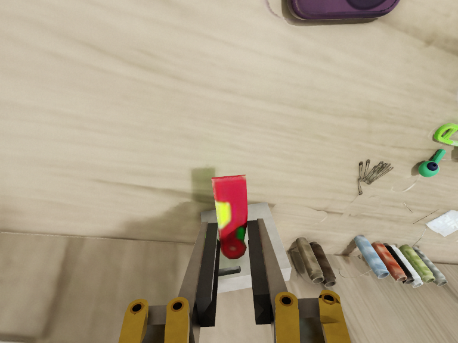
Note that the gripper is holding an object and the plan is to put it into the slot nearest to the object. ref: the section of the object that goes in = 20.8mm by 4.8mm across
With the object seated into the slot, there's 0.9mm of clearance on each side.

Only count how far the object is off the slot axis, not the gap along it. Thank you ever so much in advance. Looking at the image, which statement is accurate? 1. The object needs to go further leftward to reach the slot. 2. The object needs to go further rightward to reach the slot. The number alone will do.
1

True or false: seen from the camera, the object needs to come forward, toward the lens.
False

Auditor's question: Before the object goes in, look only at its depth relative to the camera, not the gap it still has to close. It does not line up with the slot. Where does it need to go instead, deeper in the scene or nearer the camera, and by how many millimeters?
Deeper in the scene, 3.3 mm

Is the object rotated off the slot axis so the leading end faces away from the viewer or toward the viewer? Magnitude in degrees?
15° toward

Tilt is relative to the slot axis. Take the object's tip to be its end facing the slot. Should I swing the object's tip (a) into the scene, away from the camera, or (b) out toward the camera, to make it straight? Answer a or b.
a

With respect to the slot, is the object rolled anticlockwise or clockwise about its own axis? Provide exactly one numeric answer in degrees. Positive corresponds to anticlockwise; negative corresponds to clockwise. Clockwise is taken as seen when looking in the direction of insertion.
-2
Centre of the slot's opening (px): (228, 271)
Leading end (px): (234, 258)
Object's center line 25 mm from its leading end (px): (232, 232)
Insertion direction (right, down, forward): [0.06, 0.77, 0.63]
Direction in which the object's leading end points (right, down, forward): [0.07, 0.91, 0.41]
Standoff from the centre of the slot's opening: 24.2 mm
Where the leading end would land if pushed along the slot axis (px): (235, 273)
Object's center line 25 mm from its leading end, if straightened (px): (232, 238)
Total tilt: 15°
